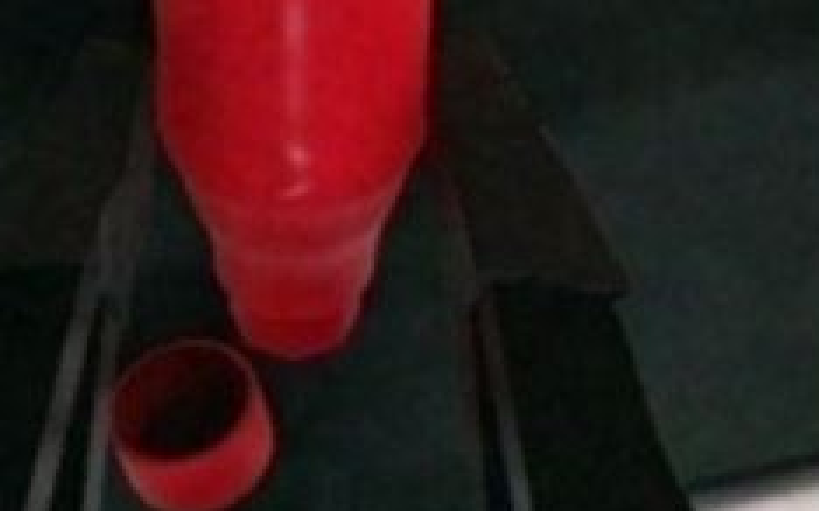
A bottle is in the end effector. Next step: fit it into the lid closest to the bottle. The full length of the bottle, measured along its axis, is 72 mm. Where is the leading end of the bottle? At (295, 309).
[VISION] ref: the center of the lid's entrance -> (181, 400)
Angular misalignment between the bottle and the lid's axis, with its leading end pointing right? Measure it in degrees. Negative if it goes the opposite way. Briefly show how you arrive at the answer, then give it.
Leading end at (295, 309)
30 mm back along its center line: (294, 128)
If it were straight, that would be at (248, 133)
The difference has a component of 45.3 px right
At about 9.17 px/mm, that's 45.3 / 9.17 = 4.9 mm
Its tail end leans asin(4.9 / 30) = 9° that way, so its leading end points left
So: -9
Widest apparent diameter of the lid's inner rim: 133 px
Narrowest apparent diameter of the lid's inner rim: 103 px
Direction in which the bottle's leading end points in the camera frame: [-0.03, 0.76, 0.65]
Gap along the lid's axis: 15.4 mm
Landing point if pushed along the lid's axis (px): (315, 384)
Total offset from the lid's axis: 17.8 mm
